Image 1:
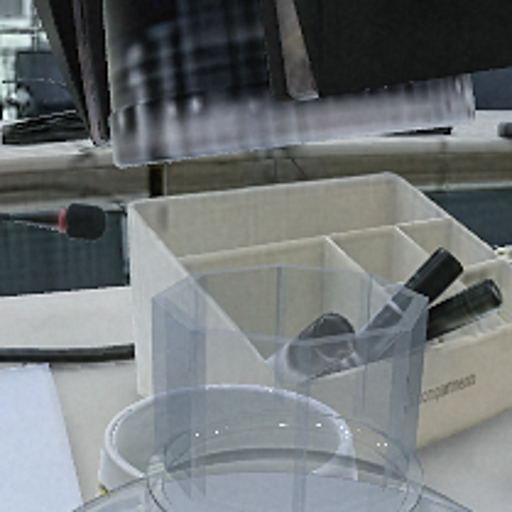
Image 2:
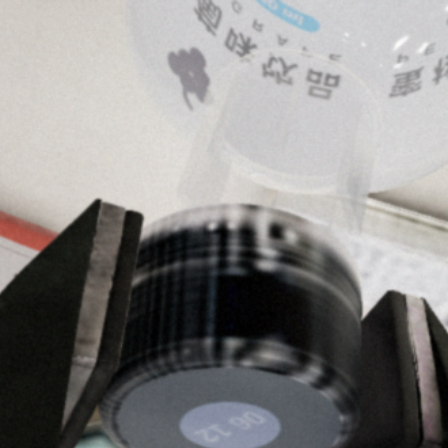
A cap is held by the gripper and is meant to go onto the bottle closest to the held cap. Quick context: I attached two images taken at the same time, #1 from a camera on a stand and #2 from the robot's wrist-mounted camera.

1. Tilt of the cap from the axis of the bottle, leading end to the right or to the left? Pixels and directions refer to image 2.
Left
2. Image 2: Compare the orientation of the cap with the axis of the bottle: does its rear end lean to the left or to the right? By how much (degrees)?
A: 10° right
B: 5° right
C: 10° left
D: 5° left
A
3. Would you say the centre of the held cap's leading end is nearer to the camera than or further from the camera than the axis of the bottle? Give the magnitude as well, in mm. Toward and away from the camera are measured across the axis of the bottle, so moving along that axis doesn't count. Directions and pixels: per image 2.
1.6 mm nearer
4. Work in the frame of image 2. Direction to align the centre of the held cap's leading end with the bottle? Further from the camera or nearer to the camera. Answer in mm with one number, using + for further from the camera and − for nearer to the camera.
+1.6
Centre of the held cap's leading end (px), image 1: [295, 144]
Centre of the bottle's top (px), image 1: [292, 297]
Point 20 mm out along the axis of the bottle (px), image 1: [296, 82]
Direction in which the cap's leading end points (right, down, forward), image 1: [0.13, 0.98, 0.13]
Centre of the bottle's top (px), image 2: [267, 214]
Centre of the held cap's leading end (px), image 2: [236, 285]
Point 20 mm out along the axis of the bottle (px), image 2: [236, 328]
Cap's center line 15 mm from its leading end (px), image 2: [231, 387]
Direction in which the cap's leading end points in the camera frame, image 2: [-0.01, -0.78, 0.62]
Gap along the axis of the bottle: 14.7 mm
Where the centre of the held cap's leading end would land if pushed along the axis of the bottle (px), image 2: [259, 204]
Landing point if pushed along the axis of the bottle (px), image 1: [292, 303]
